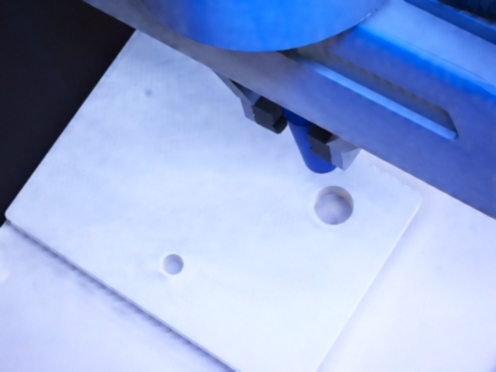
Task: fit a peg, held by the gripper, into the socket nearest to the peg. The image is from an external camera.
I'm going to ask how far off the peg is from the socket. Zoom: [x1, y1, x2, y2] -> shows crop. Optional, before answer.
[200, 90, 360, 250]
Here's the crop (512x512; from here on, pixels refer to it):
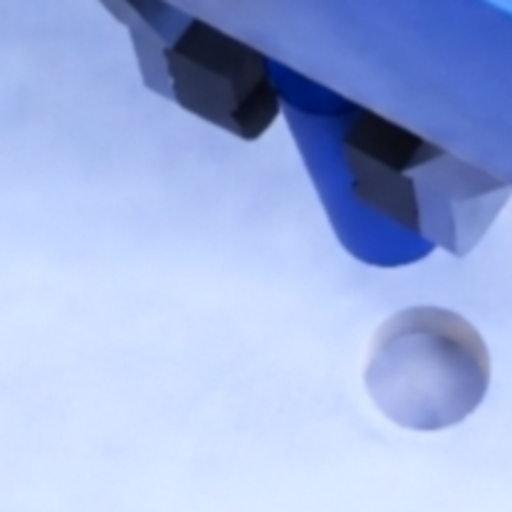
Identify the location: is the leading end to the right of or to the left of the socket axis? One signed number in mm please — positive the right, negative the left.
-5.1
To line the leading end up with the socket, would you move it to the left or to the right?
right
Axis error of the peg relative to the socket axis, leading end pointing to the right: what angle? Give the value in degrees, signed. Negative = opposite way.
9
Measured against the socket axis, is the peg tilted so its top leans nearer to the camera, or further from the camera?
further
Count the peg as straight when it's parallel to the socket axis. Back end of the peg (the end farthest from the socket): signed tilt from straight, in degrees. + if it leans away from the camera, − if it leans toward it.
4°
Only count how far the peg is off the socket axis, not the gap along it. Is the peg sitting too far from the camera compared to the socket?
Yes
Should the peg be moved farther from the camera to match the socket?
No
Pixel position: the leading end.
[392, 210]
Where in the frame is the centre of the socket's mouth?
[425, 368]
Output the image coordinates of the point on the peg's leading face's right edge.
[454, 209]
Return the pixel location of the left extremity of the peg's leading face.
[330, 211]
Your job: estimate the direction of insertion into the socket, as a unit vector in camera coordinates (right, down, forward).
[0.05, 0.27, 0.96]
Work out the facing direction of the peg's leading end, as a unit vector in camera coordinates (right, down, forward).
[0.20, 0.34, 0.92]
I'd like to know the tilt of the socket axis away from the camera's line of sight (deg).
15
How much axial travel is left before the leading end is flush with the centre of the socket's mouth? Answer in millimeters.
Unclear when looking along the axis: roughly 22 to 73 mm. A look from the side would settle it.
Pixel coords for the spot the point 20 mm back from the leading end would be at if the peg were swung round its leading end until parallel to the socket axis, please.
[393, 161]
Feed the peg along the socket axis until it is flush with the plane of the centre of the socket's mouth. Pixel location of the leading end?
[390, 296]
